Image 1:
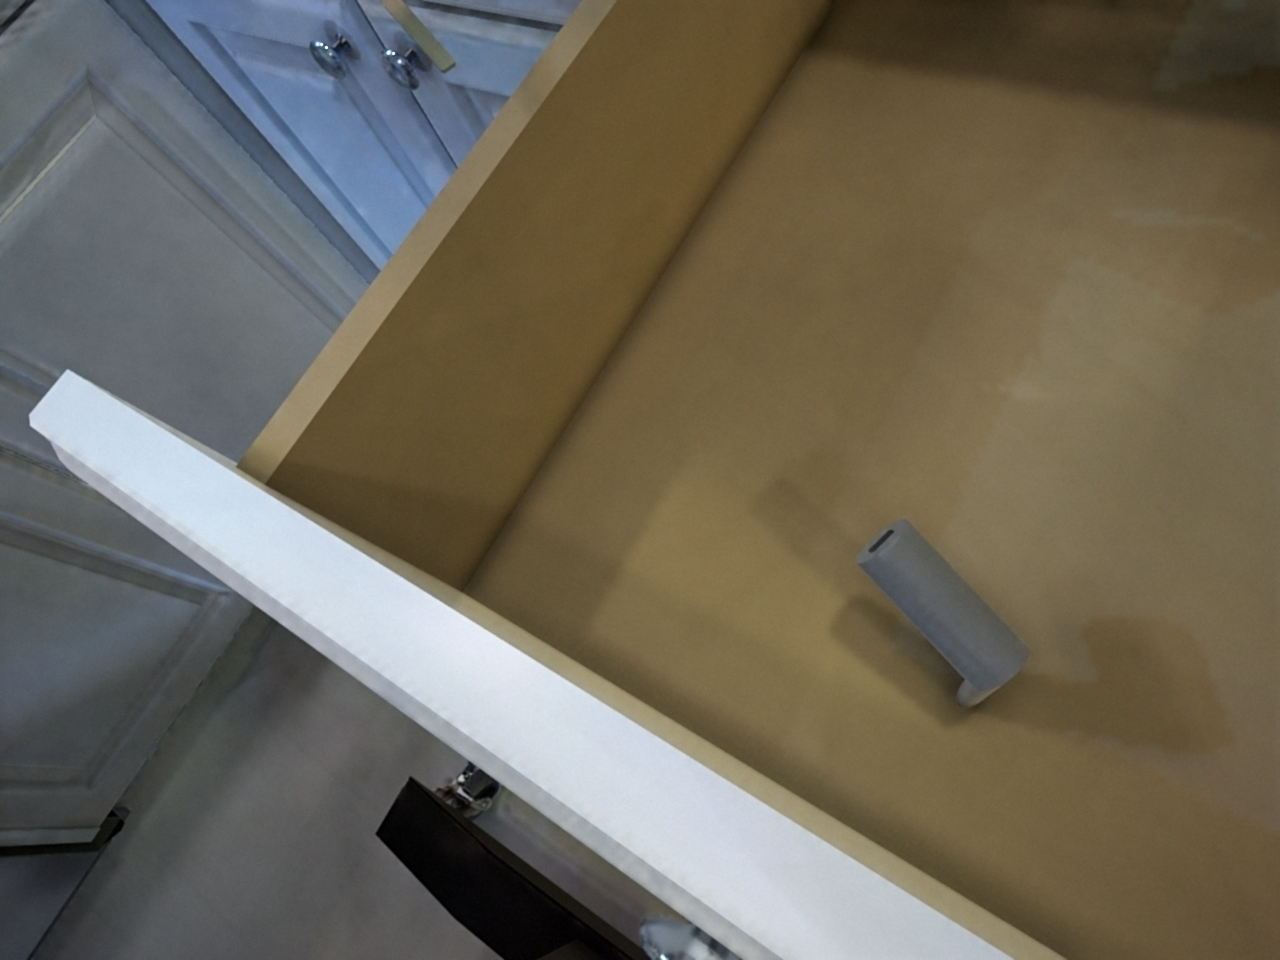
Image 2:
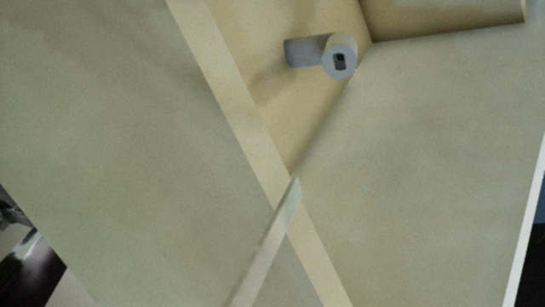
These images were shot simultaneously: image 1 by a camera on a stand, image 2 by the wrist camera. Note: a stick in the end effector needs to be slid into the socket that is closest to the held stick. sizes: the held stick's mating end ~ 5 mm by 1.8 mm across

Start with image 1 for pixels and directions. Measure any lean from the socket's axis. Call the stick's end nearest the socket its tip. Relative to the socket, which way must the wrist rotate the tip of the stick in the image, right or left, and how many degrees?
Right, 2 degrees
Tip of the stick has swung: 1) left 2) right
1
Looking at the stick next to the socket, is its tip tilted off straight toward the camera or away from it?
Its tip is tilted off toward the camera.
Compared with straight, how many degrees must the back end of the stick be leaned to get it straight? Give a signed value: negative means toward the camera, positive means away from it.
-6°
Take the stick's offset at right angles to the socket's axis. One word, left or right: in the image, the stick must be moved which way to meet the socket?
left
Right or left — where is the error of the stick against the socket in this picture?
Right
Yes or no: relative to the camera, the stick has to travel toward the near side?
Yes
